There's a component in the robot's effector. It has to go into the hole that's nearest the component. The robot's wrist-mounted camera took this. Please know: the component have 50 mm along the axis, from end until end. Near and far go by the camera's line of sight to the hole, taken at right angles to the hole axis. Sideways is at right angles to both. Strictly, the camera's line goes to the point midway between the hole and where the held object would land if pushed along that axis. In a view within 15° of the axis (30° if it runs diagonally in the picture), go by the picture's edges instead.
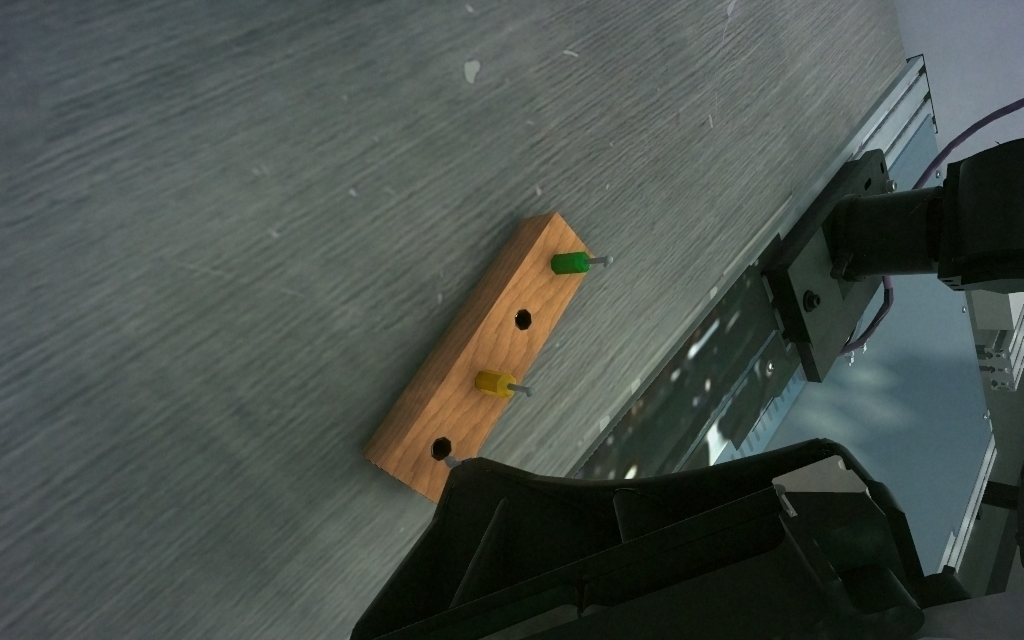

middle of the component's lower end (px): (445, 458)
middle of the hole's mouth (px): (441, 448)
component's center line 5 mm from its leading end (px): (451, 462)
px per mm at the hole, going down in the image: 2.7
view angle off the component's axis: 32°
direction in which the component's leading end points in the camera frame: [-0.57, -0.03, 0.82]
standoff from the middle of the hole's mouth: 5.4 mm
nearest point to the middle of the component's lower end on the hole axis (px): (447, 452)
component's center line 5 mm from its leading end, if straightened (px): (452, 462)
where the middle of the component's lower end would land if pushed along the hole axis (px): (439, 455)
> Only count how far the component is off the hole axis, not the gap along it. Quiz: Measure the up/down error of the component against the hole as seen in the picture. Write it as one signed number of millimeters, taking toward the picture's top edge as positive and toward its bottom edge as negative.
-2.6 mm
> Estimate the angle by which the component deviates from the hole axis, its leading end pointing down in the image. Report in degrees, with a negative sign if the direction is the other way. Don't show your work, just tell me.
-1
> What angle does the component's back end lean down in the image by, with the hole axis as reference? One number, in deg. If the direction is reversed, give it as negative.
+1
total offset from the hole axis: 2.7 mm
